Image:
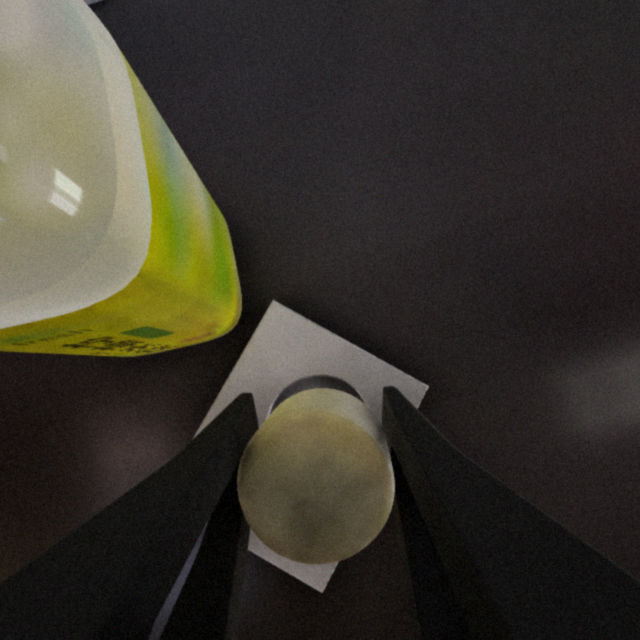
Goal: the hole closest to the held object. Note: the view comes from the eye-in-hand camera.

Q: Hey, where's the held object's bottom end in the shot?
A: [322, 453]
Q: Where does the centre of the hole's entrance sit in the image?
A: [319, 430]
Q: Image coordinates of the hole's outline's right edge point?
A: [374, 429]
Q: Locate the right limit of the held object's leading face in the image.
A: [388, 455]
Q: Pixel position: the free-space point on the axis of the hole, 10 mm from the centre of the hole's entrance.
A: [319, 434]
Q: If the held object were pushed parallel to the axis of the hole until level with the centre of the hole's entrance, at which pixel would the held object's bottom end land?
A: [319, 430]
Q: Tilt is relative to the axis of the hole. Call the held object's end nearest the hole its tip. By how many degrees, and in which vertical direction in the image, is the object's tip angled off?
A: 8° up
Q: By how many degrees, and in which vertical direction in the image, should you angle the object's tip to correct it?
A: 8° down
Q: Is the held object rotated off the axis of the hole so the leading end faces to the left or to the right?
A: Right
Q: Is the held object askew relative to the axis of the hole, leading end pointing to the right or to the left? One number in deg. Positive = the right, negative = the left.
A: +6
